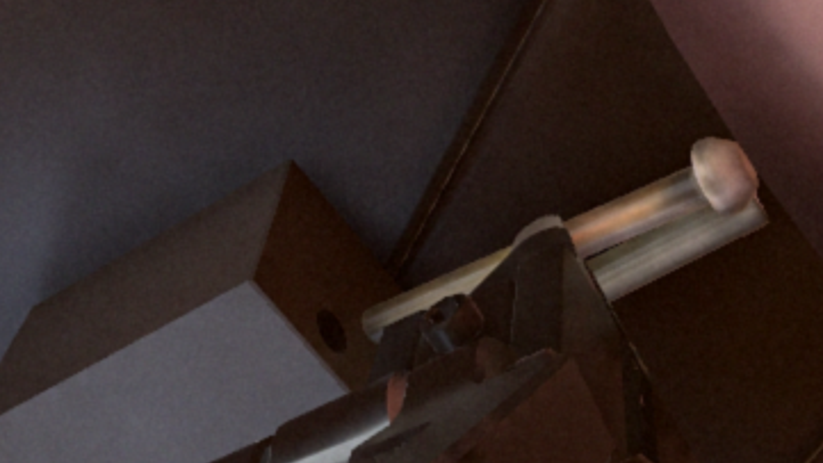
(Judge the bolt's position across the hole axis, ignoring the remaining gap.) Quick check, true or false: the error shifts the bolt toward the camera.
False
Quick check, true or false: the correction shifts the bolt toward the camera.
True
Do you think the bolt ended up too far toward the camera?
No
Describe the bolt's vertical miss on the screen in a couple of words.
Too far down
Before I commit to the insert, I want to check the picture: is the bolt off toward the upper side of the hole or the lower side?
It's off toward the lower side in the picture.
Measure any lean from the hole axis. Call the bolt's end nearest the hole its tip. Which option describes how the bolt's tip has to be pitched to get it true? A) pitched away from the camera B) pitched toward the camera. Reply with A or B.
B
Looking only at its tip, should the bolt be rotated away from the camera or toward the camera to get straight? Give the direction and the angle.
Toward the camera, 5°
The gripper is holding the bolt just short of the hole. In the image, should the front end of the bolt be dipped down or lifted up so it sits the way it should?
down
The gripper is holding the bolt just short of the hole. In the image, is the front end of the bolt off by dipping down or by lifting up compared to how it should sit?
up
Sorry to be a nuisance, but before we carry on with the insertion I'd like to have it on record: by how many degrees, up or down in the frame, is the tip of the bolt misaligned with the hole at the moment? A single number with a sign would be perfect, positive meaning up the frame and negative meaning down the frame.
+3°
